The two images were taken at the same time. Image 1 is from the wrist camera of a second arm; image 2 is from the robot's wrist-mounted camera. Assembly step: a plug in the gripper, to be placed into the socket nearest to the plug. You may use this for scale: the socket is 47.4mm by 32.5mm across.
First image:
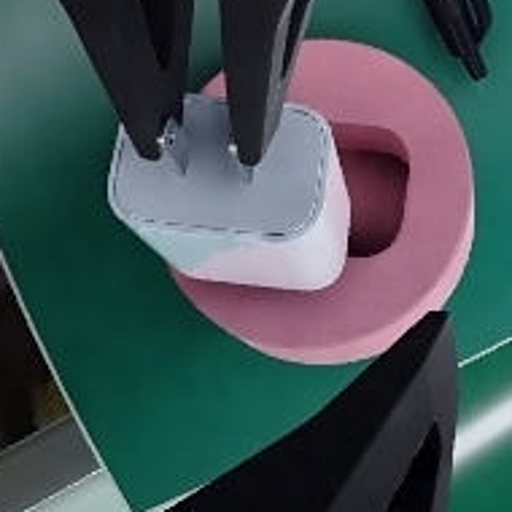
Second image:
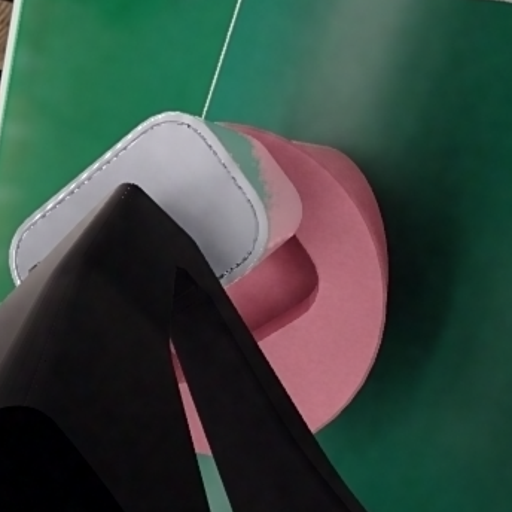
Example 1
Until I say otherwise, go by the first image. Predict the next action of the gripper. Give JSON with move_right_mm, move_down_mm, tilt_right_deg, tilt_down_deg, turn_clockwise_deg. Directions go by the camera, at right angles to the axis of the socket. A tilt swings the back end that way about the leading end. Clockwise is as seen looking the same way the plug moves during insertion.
{"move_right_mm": 9.3, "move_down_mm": -12.5, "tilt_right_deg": -4, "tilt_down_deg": -2, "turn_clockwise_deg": 2}
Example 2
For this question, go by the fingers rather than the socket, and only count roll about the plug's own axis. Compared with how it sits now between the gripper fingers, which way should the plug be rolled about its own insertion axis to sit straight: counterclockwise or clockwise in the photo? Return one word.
clockwise
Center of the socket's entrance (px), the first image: (307, 183)
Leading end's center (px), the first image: (258, 227)
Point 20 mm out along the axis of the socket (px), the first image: (289, 151)
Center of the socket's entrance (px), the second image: (208, 287)
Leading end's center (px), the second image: (205, 221)
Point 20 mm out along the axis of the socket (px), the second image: (187, 306)
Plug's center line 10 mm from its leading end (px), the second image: (192, 225)
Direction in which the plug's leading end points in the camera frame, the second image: [0.35, 0.01, 0.94]
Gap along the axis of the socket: 4 mm
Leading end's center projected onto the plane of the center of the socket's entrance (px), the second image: (209, 221)
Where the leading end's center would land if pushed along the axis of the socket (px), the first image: (262, 231)
